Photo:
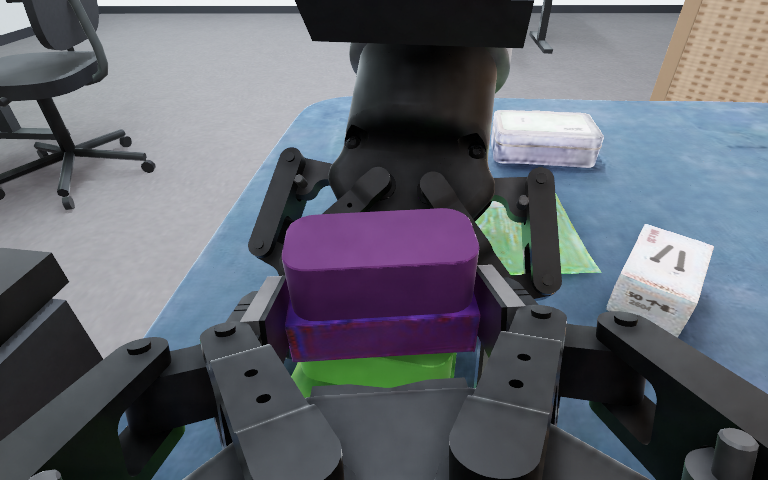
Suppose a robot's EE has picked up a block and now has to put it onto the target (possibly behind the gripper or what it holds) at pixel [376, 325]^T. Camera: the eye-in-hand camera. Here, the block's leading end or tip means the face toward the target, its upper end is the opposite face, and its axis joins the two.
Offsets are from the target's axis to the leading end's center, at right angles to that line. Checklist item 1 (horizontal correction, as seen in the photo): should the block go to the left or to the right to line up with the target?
Left

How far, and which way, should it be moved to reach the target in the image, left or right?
2.5 mm left

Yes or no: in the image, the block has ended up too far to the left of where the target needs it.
No

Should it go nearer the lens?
No

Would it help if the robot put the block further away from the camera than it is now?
Yes

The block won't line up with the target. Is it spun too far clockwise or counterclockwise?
It's spun 16° too far counterclockwise.
